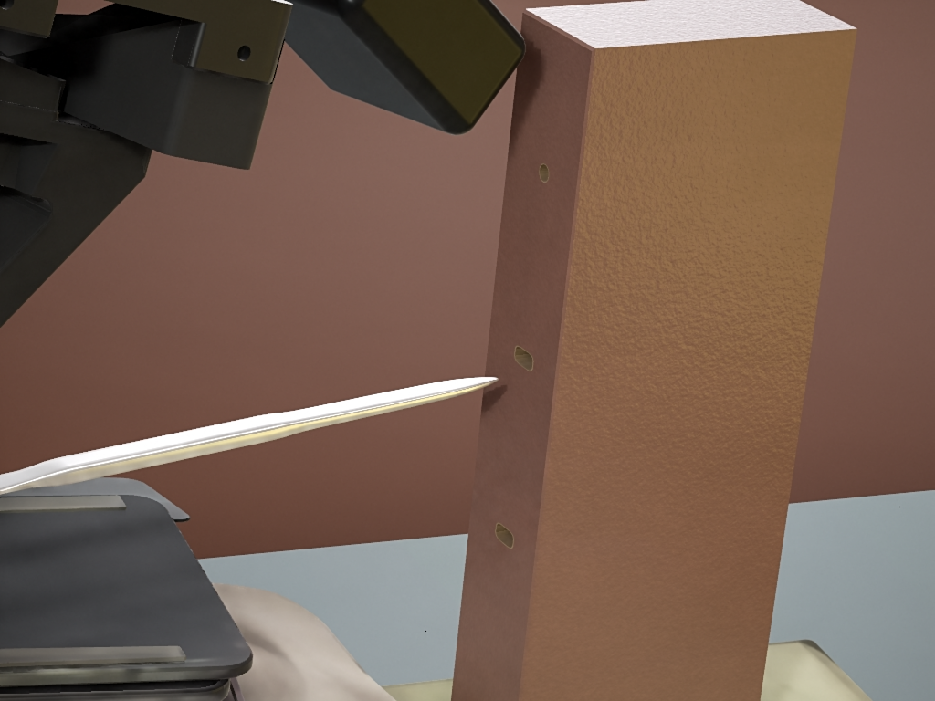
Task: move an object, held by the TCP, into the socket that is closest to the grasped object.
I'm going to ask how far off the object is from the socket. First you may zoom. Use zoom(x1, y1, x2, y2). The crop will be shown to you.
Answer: zoom(340, 220, 570, 450)
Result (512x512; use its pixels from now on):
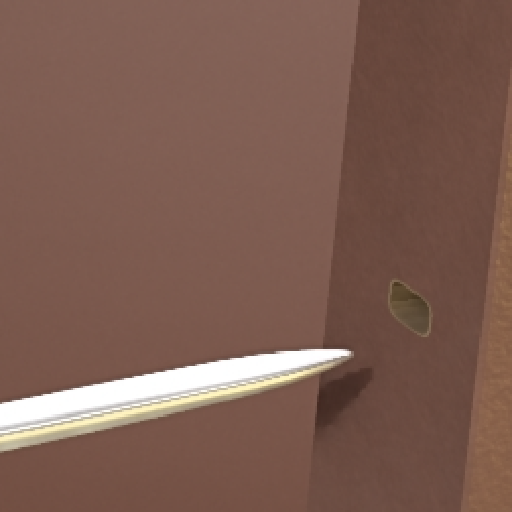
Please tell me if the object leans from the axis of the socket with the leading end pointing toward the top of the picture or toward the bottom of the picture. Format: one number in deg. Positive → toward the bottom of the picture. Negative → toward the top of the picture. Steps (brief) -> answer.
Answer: Leading end at (350, 353)
30 mm back along its center line: (69, 413)
If it were straight, that would be at (44, 393)
The difference has a component of 22.6 px toward the bottom of the picture
At about 11.88 px/mm, that's 22.6 / 11.88 = 1.9 mm
Its tail end leans asin(1.9 / 30) = 4° that way, so its leading end points toward the top of the picture
=> -4
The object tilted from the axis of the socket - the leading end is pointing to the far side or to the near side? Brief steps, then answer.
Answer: If it were straight, the object would be seen about 60° from end-on
It's seen about 54° from end-on
Its tail end leans 60 - 54 = 6° to the near side, so its leading end points to the far side
=> Far side
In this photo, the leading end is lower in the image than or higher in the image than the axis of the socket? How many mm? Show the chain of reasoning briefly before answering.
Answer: Leading end at (350, 353), socket at (409, 308)
Gap along the axis ≈ 6.4 mm
Pushed straight in, it lands at (413, 344)
Its miss has a component of 36.8 px toward the bottom of the picture
Scale that way ≈ 11.51 px/mm
Offset = 36.8 / 11.51 = 3.2 mm
=> 3.2 mm lower
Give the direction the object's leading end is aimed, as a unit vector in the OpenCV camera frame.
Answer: [0.79, -0.16, 0.59]
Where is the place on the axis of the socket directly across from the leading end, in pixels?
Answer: (346, 316)
